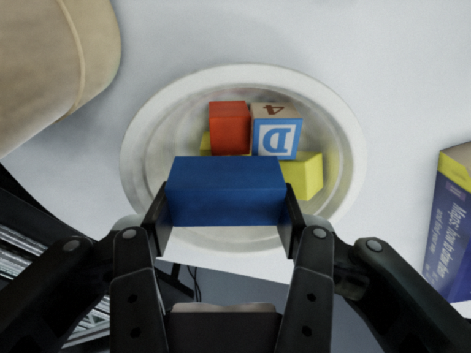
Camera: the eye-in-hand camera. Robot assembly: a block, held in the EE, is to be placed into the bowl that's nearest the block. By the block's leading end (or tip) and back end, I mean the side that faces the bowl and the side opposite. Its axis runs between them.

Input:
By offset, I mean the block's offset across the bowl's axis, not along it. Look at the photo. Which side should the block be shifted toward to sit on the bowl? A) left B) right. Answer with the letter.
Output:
B

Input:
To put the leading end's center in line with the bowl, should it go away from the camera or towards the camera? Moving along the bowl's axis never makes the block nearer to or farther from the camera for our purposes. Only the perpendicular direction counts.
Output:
away

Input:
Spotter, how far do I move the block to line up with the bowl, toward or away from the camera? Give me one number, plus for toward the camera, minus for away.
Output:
-16.6 mm

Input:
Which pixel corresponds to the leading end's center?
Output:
(226, 174)

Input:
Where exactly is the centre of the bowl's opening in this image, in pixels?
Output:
(243, 192)

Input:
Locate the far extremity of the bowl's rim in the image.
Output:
(242, 252)

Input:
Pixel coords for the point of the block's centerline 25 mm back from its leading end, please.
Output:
(226, 204)

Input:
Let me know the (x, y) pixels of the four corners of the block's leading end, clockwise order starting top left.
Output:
(174, 155), (277, 155), (271, 191), (181, 191)

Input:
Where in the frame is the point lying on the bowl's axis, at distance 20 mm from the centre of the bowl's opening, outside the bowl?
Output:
(244, 216)

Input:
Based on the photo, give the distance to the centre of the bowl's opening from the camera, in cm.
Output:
14.9 cm

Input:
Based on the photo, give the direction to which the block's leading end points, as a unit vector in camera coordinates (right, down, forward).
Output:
[-0.03, -0.63, 0.78]

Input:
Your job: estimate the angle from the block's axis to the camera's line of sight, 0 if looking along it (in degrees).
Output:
39°

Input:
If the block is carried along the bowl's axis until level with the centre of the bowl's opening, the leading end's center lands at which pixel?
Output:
(226, 173)

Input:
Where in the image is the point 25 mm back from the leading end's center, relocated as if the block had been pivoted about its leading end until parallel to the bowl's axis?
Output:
(225, 204)
